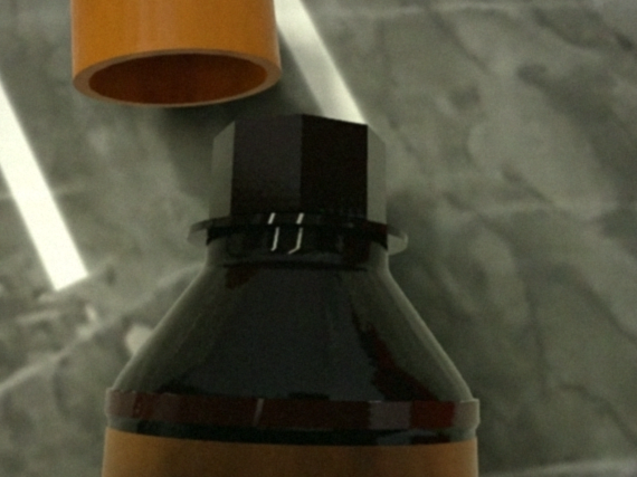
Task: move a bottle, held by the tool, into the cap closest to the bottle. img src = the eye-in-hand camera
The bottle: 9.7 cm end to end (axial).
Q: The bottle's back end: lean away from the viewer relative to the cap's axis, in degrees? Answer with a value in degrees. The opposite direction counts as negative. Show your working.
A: If it were straight, the bottle would be seen about 79° from end-on
It's seen about 72° from end-on
Its back end leans 79 - 72 = 7° toward the viewer, so its leading end points away from the viewer
So: -7
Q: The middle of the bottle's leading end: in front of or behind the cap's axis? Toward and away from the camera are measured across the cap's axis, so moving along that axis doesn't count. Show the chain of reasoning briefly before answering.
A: Leading end at (299, 140), cap at (179, 81)
Gap along the axis ≈ 10.0 mm
Pushed straight in, it lands at (293, 68)
Its miss has a component of 5.3 px toward the viewer
Scale that way ≈ 2.08 px/mm
Offset = 5.3 / 2.08 = 2.5 mm
So: in front
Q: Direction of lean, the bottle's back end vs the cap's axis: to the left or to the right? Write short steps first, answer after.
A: Leading end at (299, 140)
30 mm back along its center line: (292, 372)
If it were straight, that would be at (321, 370)
The difference has a component of 30.1 px to the left
At about 7.98 px/mm, that's 30.1 / 7.98 = 3.8 mm
Its back end leans asin(3.8 / 30) = 7° that way, so its leading end points to the right
So: left
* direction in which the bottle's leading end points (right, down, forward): [0.03, -0.96, 0.27]
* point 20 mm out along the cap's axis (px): (189, 225)
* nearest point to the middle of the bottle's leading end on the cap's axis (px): (184, 152)
